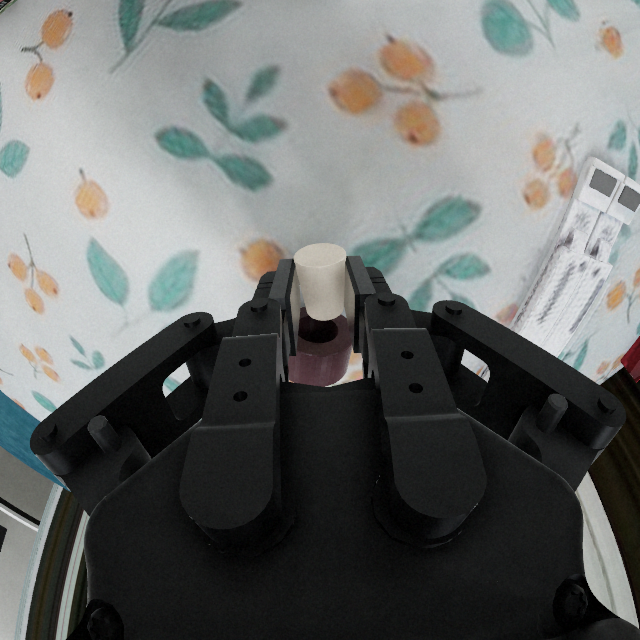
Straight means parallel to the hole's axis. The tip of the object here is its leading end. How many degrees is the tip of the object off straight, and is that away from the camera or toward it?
3°, away from the camera
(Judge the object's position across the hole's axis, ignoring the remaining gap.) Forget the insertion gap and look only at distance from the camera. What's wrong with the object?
Too far from the camera.
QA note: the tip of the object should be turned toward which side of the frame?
Left
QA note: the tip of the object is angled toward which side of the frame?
Right
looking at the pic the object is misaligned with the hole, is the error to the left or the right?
to the right
